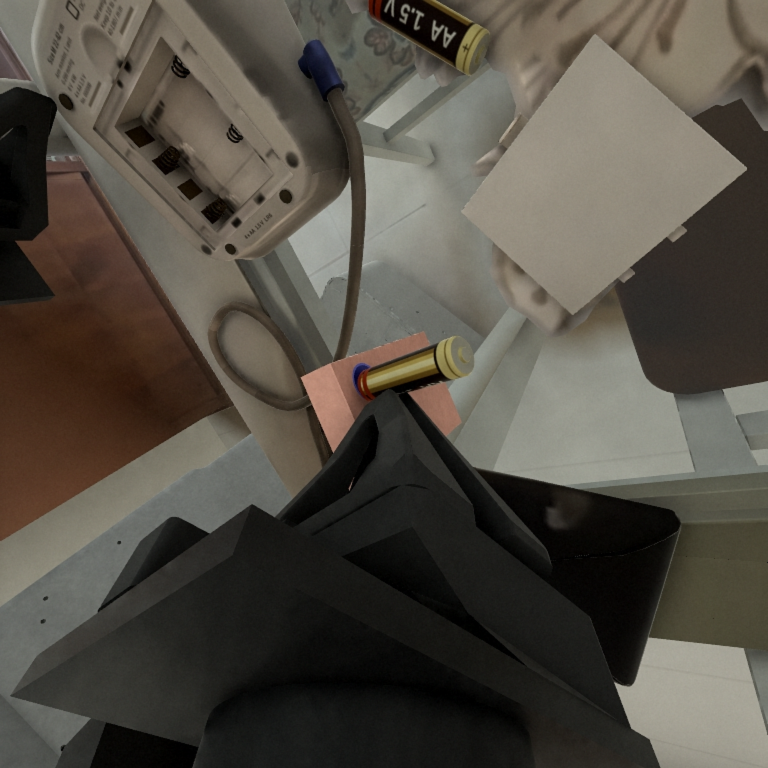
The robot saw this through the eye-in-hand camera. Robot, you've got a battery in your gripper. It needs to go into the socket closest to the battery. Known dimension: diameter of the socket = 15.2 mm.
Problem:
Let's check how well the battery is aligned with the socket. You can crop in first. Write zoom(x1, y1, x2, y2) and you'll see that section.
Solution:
zoom(300, 310, 460, 470)
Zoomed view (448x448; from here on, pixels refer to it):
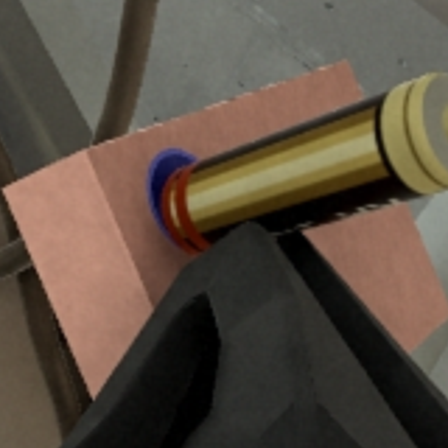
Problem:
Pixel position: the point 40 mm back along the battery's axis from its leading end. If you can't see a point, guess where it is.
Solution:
[399, 145]
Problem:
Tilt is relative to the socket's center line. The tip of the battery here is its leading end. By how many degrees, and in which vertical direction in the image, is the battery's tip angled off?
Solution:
2° up
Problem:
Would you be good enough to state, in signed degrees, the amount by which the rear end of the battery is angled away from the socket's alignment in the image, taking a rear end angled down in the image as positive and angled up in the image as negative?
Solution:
+2°
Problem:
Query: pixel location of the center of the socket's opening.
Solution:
[186, 200]
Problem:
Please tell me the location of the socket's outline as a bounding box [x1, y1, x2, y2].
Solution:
[151, 154, 219, 247]
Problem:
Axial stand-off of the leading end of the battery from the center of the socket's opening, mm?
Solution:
3.2 mm
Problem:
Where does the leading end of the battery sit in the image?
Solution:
[194, 212]
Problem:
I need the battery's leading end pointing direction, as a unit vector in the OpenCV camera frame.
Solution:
[-0.67, 0.22, 0.71]
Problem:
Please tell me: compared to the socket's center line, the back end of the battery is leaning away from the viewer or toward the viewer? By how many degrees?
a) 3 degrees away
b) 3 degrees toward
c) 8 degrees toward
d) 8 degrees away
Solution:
c
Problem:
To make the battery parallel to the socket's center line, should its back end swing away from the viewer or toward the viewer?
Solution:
Away
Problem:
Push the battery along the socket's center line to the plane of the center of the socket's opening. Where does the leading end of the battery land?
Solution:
[179, 218]
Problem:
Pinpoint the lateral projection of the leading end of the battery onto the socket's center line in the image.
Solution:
[201, 194]
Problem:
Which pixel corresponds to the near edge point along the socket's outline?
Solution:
[156, 212]
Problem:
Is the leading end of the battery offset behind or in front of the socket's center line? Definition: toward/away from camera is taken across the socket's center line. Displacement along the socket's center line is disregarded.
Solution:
In front
